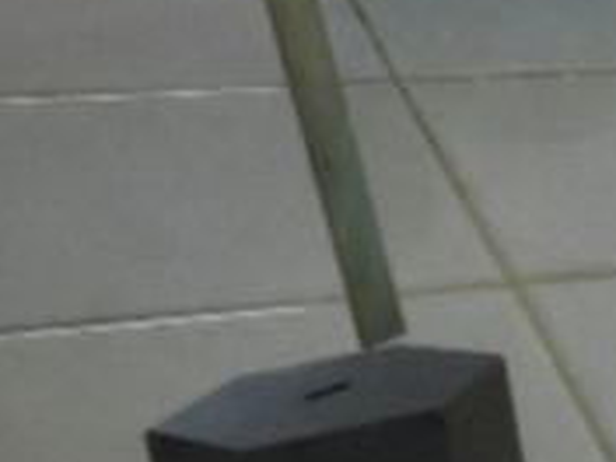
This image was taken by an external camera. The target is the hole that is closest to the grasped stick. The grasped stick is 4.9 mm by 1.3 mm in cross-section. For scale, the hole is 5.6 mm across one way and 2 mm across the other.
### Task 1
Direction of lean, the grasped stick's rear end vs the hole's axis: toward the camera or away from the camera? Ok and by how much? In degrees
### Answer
Toward, 4°
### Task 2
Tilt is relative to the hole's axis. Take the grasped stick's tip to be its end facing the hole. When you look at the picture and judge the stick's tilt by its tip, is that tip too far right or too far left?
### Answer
The tip is too far right.
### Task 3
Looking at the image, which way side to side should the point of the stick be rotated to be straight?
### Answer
Left
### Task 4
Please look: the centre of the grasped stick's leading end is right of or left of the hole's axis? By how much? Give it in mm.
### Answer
Right, 6 mm
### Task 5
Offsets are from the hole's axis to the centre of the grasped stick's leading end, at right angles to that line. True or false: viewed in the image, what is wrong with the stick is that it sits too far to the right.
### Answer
True
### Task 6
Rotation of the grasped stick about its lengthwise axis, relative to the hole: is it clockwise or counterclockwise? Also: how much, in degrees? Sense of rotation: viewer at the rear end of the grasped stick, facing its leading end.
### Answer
Unclear from this view: somewhere between 22° clockwise and 10° counterclockwise. A closer look or another angle would help.
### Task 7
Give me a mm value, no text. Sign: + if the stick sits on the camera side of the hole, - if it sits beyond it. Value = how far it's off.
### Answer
5
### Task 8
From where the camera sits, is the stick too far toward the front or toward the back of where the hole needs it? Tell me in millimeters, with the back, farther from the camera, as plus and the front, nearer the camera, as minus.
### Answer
-5 mm
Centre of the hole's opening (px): (328, 391)
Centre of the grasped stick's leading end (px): (384, 340)
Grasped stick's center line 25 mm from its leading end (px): (313, 77)
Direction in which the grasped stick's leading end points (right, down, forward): [0.19, 0.91, 0.38]
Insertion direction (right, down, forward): [0.15, 0.94, 0.30]
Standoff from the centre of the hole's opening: 5 mm
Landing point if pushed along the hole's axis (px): (395, 391)
